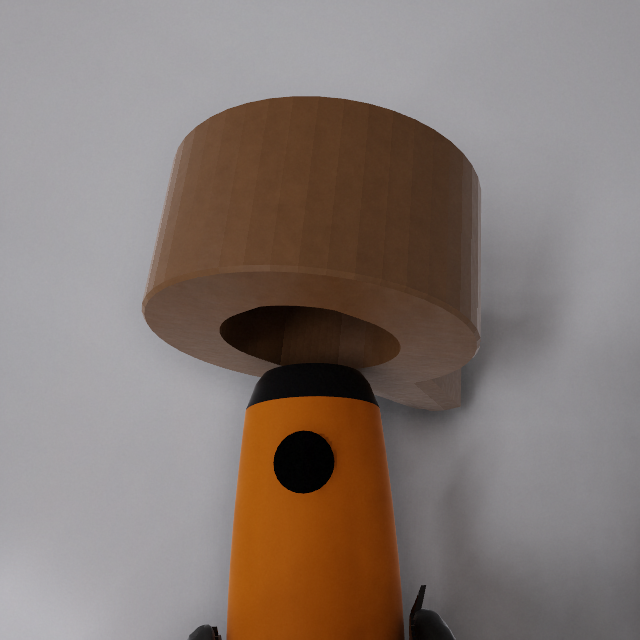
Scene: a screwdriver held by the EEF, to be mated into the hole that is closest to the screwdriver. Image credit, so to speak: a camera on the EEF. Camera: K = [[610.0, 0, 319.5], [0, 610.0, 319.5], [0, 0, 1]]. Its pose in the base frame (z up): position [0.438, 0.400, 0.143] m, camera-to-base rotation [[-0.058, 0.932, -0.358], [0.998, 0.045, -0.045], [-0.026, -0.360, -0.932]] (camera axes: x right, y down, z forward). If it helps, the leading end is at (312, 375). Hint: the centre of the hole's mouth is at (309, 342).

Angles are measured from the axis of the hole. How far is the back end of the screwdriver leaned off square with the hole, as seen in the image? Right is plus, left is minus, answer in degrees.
7°
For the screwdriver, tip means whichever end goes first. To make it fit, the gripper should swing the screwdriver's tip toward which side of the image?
Right
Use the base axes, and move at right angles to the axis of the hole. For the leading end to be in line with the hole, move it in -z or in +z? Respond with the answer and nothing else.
+z
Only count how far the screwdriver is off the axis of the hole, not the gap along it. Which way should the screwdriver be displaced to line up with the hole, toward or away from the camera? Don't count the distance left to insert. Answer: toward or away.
toward
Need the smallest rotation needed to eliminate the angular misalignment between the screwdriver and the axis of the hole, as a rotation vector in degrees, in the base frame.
[0, 0, -7]
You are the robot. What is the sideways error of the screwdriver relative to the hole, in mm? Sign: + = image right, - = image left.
+1.0 mm
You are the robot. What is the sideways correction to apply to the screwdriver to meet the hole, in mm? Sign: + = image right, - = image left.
-1.0 mm
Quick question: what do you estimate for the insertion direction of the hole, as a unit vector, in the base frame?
[-1.00, 0.04, 0.00]
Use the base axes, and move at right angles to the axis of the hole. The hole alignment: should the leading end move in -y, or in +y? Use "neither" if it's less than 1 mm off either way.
neither
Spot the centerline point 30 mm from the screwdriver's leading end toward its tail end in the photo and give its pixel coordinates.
(314, 565)
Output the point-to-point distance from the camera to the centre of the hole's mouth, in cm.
9.3 cm
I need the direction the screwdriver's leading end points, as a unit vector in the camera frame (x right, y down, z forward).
[-0.02, -0.93, 0.36]
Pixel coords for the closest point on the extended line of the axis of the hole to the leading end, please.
(308, 353)
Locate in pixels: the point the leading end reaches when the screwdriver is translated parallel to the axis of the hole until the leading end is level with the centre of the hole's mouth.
(313, 365)
